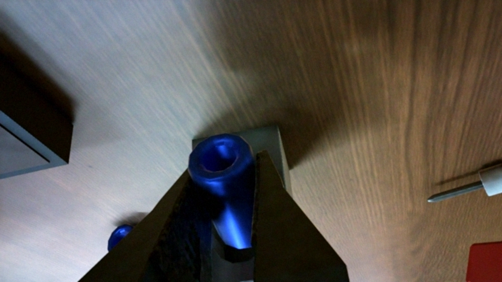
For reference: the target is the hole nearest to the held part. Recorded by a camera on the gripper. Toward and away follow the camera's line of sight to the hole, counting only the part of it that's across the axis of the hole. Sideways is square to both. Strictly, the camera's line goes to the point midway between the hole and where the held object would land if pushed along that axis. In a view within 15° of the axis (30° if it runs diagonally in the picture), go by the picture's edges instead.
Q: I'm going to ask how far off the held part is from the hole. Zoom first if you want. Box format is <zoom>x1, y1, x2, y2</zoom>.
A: <zoom>170, 102, 350, 282</zoom>
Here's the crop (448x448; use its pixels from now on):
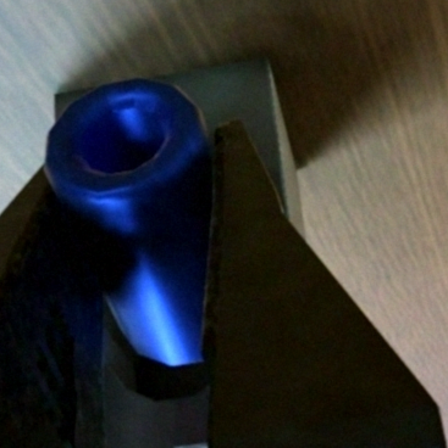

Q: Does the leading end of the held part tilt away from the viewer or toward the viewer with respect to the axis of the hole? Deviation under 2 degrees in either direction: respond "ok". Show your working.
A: If it were straight, the held part would be seen about 24° from end-on
It's seen about 37° from end-on
Its tail end leans 37 - 24 = 13° away from the viewer, so its leading end points toward the viewer
Final answer: toward

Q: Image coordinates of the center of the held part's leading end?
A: (190, 308)

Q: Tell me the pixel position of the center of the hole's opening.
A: (170, 329)

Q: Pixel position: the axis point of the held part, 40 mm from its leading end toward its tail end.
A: (123, 141)

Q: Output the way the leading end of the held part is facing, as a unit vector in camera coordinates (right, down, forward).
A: [0.22, 0.69, 0.69]

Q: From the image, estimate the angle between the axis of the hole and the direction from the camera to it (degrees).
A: 23 degrees

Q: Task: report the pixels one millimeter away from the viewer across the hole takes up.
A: 5.8

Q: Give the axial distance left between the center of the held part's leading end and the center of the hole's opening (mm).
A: 3.5 mm

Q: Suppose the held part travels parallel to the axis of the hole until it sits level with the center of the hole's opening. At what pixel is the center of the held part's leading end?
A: (194, 316)
